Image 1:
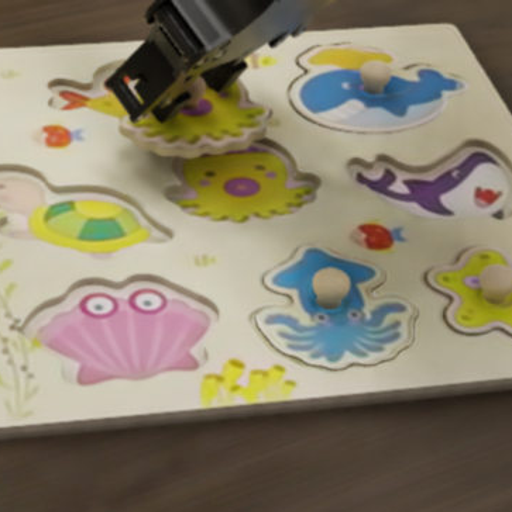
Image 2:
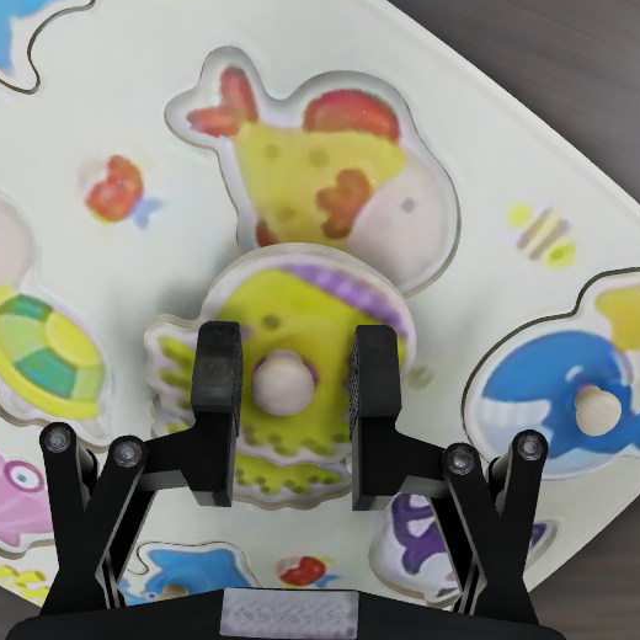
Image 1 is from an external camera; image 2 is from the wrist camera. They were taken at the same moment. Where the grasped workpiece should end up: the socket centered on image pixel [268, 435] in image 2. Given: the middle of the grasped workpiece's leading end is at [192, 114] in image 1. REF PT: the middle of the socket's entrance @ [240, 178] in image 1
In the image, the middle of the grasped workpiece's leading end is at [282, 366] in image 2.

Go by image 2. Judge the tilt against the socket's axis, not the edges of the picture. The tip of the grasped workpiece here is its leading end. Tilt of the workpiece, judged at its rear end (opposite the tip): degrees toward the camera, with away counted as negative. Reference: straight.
-3.3°
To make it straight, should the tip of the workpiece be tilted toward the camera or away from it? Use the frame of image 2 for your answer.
The tip should be tilted 3.3° away from the camera.
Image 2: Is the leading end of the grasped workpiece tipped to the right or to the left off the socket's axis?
Right
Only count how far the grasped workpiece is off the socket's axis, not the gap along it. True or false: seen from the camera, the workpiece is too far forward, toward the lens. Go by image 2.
True
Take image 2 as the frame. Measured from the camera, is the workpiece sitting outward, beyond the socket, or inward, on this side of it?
Inward
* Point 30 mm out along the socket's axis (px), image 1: [246, 112]
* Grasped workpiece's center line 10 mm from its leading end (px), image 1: [194, 93]
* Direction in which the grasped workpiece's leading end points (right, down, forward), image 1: [-0.07, 0.71, 0.70]
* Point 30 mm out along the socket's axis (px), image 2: [267, 516]
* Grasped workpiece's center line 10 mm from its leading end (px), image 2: [281, 394]
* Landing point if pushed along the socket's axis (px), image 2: [281, 338]
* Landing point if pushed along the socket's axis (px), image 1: [190, 141]
